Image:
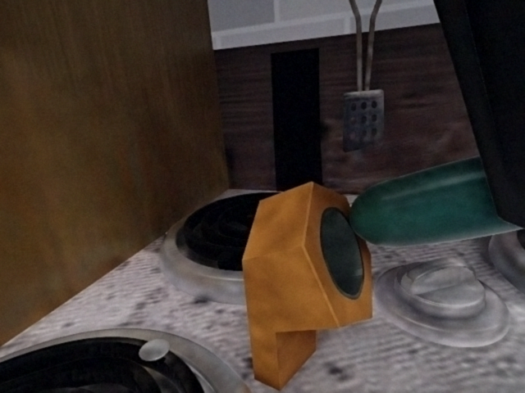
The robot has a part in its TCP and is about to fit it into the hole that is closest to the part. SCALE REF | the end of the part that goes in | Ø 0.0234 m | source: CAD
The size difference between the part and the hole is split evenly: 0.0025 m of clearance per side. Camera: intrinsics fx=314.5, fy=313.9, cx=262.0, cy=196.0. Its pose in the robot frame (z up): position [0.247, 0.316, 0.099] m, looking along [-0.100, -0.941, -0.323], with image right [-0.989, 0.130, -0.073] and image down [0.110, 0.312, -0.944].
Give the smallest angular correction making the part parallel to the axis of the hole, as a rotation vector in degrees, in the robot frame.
[2, 3, -1]
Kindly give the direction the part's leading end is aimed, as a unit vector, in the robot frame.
[0.77, -0.53, -0.35]
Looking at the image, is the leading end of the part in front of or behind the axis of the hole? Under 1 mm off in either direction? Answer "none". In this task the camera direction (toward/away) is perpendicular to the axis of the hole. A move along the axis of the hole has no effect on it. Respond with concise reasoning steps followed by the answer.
Leading end at [351, 221], hole at [343, 251]
Gap along the axis ≈ 0.7 mm
Pushed straight in, it lands at [349, 222]
Its miss has a component of 13.3 px away from the viewer
Scale that way ≈ 1.09 px/mm
Offset = 13.3 / 1.09 = 12.2 mm
So: Behind
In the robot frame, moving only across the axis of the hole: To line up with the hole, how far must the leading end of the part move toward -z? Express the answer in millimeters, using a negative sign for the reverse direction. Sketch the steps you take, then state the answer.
Move toward the bottom of the picture ≈ 9.2 mm, along [-0.11, 0.50, -0.86]
Move away from the viewer ≈ -12.2 mm, along [-0.66, -0.68, -0.31]
z: 9.2 × -0.86 + -12.2 × -0.31 = -4.1 mm
So: 4.1
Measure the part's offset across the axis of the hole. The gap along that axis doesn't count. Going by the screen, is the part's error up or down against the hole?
The error is up on the screen.
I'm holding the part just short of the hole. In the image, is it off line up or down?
up
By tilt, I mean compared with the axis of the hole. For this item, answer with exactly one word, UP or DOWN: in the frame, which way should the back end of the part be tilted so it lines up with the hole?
UP
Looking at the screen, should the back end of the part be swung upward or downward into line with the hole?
upward
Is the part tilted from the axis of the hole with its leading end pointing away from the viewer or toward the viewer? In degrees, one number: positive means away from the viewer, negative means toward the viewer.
-2
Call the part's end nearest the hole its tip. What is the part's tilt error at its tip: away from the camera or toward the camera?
The tip is off by 2° toward the camera.
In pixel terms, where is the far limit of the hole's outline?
[358, 246]
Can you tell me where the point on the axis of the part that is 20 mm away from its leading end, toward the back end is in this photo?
[408, 209]
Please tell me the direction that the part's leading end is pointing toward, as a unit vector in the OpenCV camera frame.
[-0.81, 0.25, 0.54]
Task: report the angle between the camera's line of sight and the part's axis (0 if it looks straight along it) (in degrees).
72
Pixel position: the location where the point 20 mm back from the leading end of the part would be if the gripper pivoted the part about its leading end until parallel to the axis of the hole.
[407, 206]
